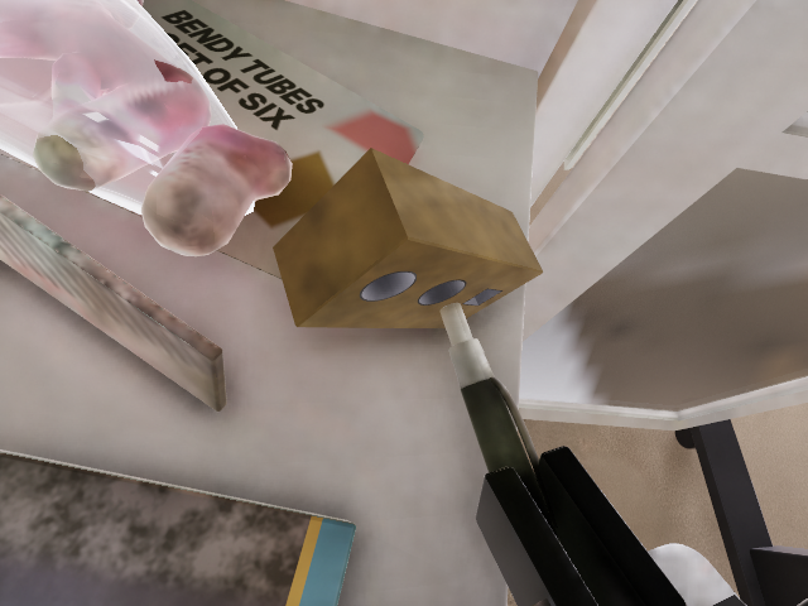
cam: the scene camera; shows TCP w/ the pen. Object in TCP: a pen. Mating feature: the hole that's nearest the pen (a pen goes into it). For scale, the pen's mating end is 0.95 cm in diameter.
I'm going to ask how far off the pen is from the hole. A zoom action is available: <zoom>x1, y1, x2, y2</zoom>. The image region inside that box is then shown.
<zoom>400, 210, 570, 380</zoom>
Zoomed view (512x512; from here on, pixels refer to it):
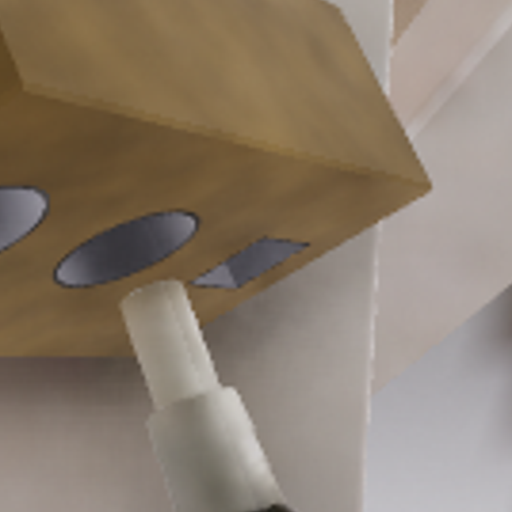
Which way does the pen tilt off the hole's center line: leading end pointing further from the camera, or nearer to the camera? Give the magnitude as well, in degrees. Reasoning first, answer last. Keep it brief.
Leading end at (149, 291)
10 mm back along its center line: (186, 391)
If it were straight, that would be at (190, 388)
The difference has a component of 1.3 px further from the camera
At about 2.41 px/mm, that's 1.3 / 2.41 = 0.5 mm
Its rear end leans asin(0.5 / 10) = 3° that way, so its leading end points nearer to the camera
So: nearer, 3°
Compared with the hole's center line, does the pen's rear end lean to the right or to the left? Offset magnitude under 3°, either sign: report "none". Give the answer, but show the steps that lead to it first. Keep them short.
Leading end at (149, 291)
10 mm back along its center line: (186, 391)
If it were straight, that would be at (190, 388)
The difference has a component of 4.9 px to the left
At about 11.12 px/mm, that's 4.9 / 11.12 = 0.4 mm
Its rear end leans asin(0.4 / 10) = 2° that way, so its leading end points to the right
So: none
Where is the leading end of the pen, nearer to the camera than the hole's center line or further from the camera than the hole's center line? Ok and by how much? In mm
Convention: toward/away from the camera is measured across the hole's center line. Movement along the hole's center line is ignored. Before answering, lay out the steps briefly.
Leading end at (149, 291), hole at (126, 250)
Gap along the axis ≈ 4.4 mm
Pushed straight in, it lands at (131, 250)
Its miss has a component of 1.4 px further from the camera
Scale that way ≈ 3.45 px/mm
Offset = 1.4 / 3.45 = 0.4 mm
So: further, 0.4 mm
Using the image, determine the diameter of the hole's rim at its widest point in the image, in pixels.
146 px
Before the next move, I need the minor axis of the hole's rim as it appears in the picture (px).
47 px
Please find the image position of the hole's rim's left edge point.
(59, 278)
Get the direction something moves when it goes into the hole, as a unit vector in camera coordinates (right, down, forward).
[-0.34, -0.88, 0.34]
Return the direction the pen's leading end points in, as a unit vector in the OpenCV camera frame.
[-0.31, -0.91, 0.28]
